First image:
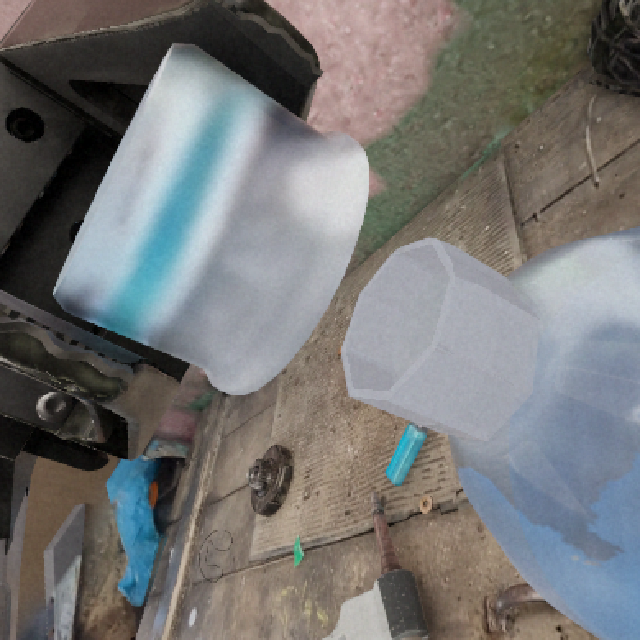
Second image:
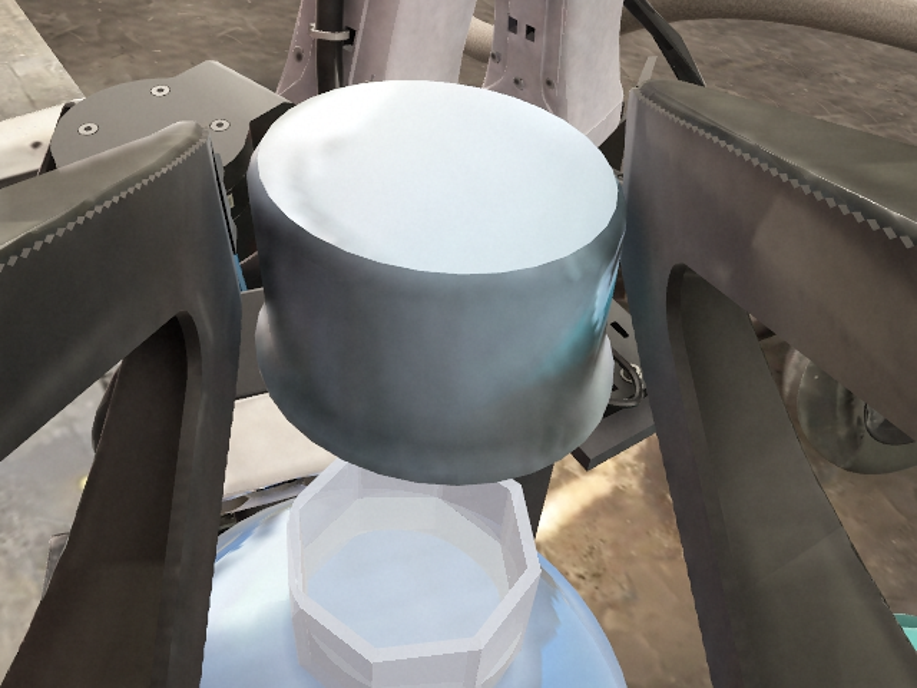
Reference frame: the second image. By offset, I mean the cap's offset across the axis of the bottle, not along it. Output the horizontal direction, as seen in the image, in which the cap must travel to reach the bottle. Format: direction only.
left
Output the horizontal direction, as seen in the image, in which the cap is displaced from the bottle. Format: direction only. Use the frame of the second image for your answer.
right
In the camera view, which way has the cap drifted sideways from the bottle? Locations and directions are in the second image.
To the right
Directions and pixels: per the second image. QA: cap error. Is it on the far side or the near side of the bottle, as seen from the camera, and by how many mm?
Far side, 7.6 mm
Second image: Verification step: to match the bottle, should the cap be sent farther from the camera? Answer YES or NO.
NO
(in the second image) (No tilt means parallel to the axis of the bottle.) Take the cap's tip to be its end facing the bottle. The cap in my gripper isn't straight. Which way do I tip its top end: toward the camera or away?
Toward the camera.
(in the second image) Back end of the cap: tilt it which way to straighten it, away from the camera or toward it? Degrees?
Toward the camera, 4°
